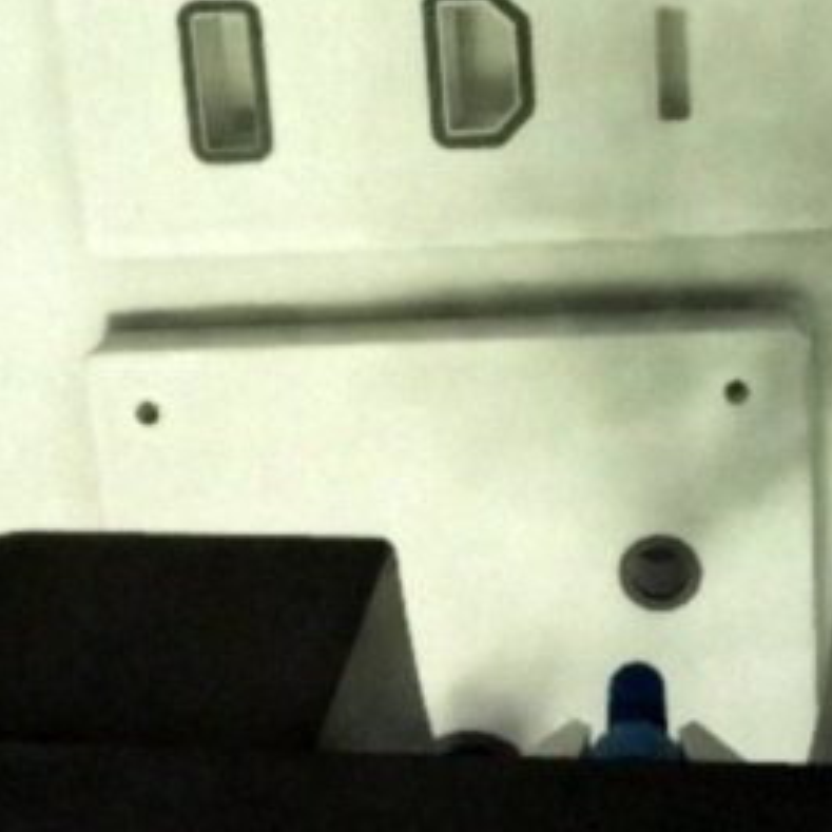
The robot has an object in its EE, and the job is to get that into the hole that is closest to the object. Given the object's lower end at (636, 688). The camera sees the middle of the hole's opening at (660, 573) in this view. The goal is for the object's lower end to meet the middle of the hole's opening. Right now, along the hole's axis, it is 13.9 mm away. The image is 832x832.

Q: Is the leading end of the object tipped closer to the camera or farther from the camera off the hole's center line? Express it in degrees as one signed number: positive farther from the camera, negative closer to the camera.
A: 10
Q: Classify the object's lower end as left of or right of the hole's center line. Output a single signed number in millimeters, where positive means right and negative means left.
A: -4
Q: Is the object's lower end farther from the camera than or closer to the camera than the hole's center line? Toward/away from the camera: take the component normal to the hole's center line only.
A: Farther
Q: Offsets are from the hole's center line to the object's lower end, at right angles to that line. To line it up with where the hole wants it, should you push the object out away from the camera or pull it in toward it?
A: Pull in
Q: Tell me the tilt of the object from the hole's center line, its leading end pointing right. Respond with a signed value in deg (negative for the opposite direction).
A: 1
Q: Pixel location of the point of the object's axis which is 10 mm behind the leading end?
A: (635, 726)
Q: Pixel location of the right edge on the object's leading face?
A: (665, 688)
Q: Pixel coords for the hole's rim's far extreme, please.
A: (660, 599)
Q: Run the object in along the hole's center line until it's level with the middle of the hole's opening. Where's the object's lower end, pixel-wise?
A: (637, 626)
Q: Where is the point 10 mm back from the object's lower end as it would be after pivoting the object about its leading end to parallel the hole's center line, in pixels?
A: (636, 739)
